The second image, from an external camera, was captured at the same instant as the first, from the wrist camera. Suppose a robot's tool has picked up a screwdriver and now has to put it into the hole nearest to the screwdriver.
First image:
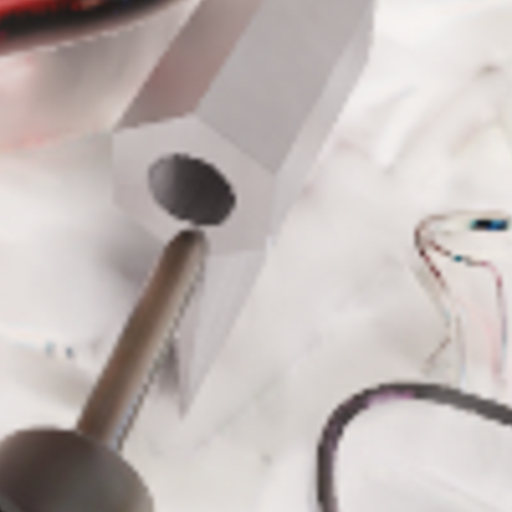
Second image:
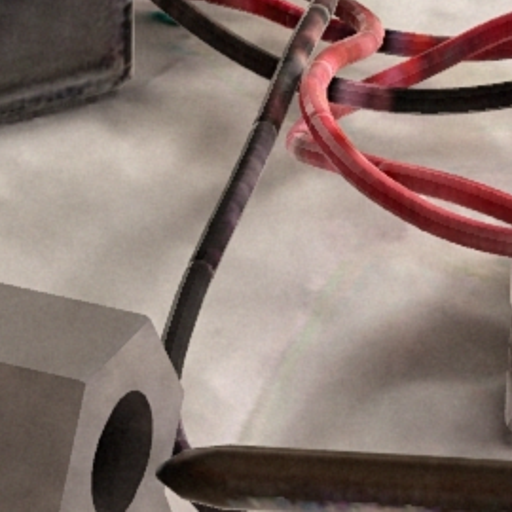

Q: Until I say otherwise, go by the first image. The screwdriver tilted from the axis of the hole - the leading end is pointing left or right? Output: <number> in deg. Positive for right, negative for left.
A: -1
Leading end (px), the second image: (159, 472)

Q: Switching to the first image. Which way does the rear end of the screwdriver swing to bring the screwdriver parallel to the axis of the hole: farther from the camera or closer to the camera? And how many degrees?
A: Farther, 9°

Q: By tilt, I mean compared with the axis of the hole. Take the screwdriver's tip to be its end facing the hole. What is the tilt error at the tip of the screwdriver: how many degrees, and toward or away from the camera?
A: 9° away from the camera
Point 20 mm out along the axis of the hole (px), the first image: (130, 290)
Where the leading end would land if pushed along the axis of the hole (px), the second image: (144, 468)
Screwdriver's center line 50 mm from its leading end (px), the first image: (65, 482)
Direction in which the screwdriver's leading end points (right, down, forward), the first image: [0.38, -0.58, 0.73]
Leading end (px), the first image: (197, 230)
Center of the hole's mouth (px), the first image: (190, 190)
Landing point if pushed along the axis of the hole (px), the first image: (202, 223)
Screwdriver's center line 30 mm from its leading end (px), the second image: (448, 494)
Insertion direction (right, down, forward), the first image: [0.44, -0.66, 0.60]

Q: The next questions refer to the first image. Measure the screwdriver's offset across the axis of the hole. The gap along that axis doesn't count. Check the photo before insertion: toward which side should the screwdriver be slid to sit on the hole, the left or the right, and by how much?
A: The left, 3.6 mm
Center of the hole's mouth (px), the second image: (122, 456)

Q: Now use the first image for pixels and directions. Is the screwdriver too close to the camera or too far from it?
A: Too far

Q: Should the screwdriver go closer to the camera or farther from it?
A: Closer
